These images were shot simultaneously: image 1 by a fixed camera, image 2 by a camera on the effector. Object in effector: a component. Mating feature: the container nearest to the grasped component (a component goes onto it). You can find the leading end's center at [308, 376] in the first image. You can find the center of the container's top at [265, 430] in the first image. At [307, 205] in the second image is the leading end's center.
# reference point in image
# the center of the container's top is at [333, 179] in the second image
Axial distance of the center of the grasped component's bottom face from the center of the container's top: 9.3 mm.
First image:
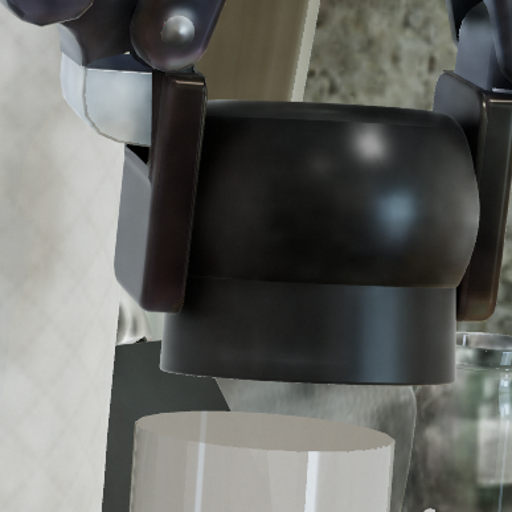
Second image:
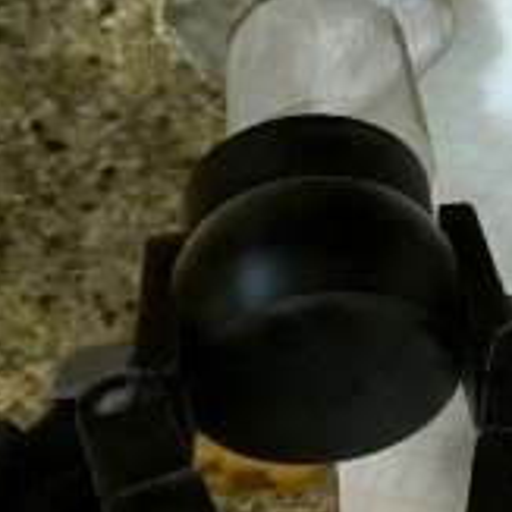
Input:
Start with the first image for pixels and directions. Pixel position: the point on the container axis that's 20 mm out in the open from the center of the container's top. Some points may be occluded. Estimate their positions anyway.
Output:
[274, 307]
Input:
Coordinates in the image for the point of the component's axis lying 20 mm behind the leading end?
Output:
[313, 252]
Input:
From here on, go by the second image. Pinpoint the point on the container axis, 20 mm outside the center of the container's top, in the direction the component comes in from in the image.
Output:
[342, 249]
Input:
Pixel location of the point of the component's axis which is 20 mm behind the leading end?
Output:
[315, 287]
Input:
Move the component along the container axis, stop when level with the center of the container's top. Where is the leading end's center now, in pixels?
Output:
[304, 174]
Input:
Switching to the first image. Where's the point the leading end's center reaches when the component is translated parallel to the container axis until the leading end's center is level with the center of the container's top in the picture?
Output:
[303, 433]
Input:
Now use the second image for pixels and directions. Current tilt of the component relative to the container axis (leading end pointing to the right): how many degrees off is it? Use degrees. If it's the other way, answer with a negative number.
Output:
0
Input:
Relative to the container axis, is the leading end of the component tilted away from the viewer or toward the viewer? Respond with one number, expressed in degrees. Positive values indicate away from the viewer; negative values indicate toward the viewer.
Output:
-5
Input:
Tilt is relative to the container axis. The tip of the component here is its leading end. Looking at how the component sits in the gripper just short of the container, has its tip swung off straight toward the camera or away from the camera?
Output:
Its tip has swung 5° toward the camera.
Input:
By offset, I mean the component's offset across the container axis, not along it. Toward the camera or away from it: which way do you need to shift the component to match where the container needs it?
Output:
Away
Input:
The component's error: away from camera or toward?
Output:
Toward the camera.
